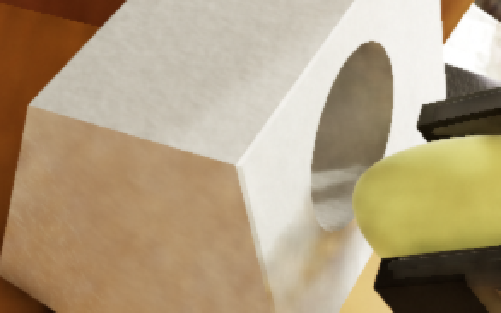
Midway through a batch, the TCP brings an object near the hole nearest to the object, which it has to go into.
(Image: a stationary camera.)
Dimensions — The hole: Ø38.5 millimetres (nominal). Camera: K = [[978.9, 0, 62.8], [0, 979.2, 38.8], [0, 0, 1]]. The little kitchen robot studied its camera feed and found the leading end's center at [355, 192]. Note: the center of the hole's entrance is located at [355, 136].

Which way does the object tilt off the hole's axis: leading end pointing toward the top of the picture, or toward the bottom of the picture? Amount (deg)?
down, 0.3 degrees
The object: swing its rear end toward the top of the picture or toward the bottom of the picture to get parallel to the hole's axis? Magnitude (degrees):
down, 0.3 degrees
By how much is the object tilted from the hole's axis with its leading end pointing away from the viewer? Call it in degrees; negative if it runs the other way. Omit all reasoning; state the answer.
-0.4
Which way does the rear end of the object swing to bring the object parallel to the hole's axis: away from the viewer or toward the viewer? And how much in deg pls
toward, 0.4 degrees
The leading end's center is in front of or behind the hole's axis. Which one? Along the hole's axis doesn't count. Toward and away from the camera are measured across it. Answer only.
behind
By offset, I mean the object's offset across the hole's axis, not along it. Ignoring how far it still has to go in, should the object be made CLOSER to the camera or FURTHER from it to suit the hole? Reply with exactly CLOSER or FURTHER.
CLOSER
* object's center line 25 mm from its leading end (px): [483, 228]
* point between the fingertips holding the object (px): [427, 228]
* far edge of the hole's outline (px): [386, 147]
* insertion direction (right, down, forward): [-0.77, -0.18, 0.61]
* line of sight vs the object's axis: 70.6 degrees
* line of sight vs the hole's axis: 69.5 degrees
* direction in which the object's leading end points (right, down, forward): [-0.77, -0.17, 0.61]
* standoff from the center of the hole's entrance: 0.2 mm
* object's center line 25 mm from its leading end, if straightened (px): [482, 228]
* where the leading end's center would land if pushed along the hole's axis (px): [354, 192]
